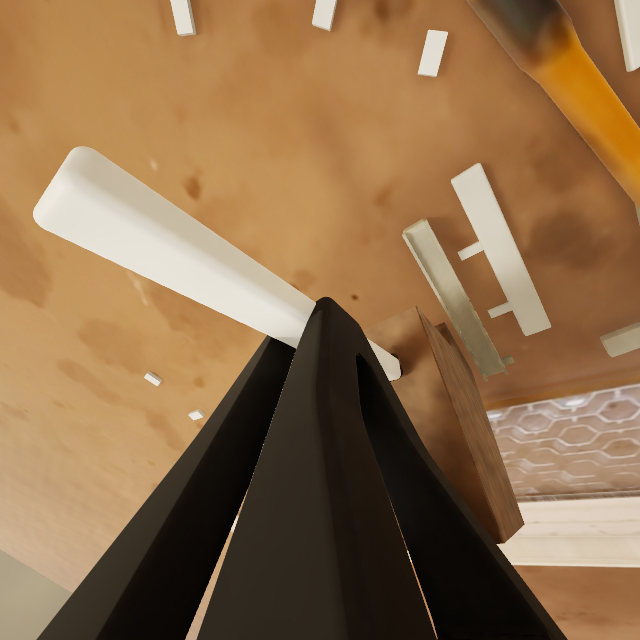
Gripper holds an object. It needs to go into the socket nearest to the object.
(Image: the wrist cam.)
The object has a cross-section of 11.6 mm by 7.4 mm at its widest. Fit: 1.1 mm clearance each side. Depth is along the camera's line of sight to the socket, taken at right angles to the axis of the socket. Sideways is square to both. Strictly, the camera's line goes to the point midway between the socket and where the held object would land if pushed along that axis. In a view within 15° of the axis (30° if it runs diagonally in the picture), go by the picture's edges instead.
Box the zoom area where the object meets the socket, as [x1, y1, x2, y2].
[330, 330, 430, 430]
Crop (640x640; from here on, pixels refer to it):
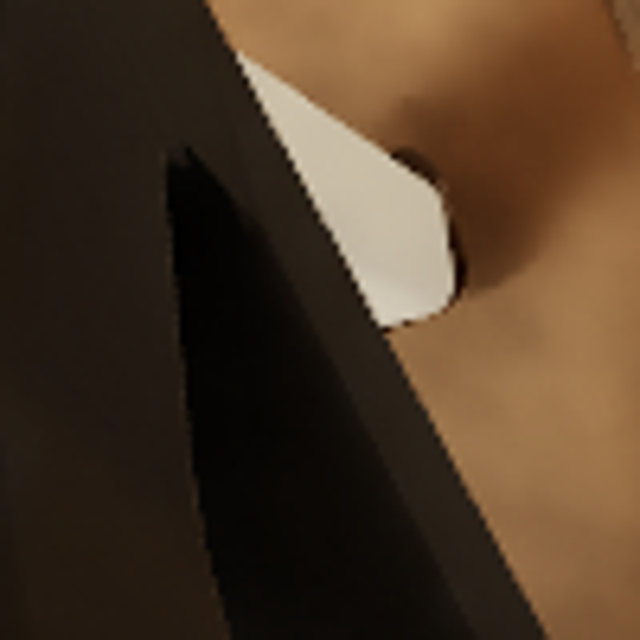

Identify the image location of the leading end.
(356, 272)

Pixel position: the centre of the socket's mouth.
(337, 259)

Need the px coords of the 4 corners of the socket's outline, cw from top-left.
(210, 222), (429, 136), (477, 300), (245, 381)

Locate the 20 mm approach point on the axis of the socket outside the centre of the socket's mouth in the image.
(149, 145)

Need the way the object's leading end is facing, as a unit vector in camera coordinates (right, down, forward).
[0.59, 0.38, 0.71]

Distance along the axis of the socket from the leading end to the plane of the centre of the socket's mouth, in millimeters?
1.4 mm

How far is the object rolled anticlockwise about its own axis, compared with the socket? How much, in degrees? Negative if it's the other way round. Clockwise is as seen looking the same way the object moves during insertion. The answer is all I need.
-6

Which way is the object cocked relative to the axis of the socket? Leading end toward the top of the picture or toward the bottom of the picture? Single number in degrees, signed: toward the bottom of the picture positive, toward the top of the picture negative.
-1

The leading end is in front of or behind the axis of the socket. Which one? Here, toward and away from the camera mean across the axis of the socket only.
in front

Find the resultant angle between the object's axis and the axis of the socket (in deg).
1
